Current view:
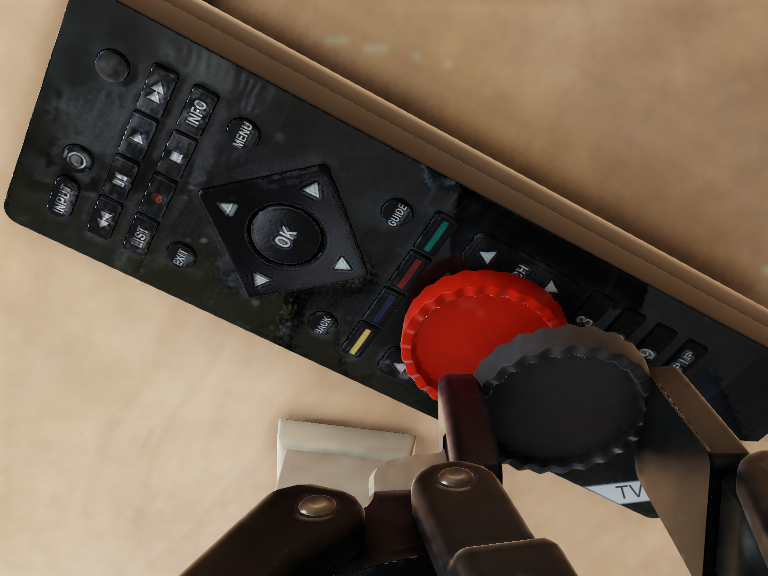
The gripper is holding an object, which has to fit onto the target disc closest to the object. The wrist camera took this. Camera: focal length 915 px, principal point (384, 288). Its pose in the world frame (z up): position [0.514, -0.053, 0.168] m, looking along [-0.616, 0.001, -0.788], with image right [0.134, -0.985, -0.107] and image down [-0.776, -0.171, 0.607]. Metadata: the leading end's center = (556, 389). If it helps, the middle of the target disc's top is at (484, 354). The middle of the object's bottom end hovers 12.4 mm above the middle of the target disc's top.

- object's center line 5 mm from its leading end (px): (560, 410)
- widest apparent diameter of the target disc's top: 170 px
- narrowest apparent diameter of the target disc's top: 126 px
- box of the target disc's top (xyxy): [400, 287, 570, 414]
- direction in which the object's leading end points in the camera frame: [-0.02, -0.65, 0.76]
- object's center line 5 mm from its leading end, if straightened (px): (557, 409)
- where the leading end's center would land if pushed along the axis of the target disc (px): (553, 344)
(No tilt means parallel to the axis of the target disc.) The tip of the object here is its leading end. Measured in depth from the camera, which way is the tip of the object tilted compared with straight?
Toward the camera
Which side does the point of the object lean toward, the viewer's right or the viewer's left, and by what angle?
The viewer's left, 6.8°
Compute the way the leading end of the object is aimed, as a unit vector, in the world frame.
[0.03, 0.13, -0.99]
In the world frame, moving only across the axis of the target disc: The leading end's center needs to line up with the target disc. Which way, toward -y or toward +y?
+y
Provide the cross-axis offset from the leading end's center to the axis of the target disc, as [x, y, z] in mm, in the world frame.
[-5.6, 12.4, 0.0]
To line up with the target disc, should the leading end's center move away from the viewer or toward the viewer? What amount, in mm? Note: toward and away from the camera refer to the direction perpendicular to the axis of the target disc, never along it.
2.5 mm away
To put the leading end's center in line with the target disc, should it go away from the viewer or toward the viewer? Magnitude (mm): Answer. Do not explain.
2.5 mm away
